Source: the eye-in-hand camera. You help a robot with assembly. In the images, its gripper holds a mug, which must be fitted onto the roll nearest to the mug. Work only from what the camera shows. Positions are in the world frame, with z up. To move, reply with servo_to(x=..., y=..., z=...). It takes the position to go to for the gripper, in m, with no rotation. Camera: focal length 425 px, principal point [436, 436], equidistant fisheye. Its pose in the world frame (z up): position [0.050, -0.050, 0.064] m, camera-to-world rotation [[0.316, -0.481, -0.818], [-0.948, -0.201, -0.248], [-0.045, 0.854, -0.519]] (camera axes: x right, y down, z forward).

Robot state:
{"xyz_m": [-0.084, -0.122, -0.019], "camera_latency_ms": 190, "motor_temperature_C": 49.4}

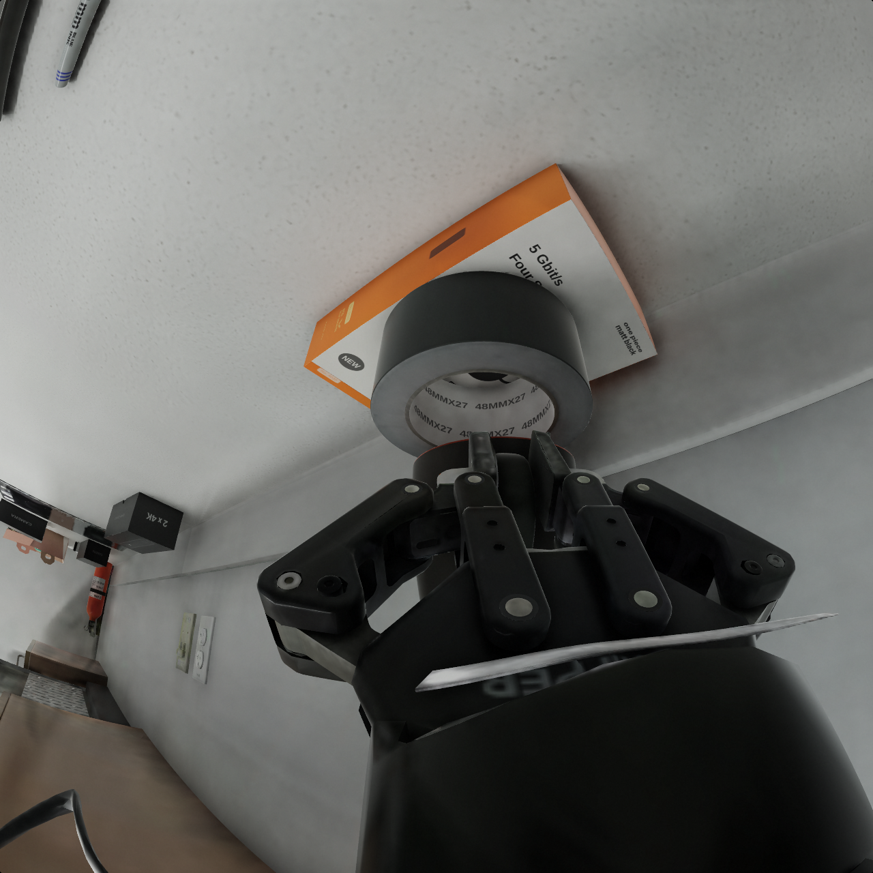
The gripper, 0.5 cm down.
servo_to(x=-0.084, y=-0.122, z=-0.024)
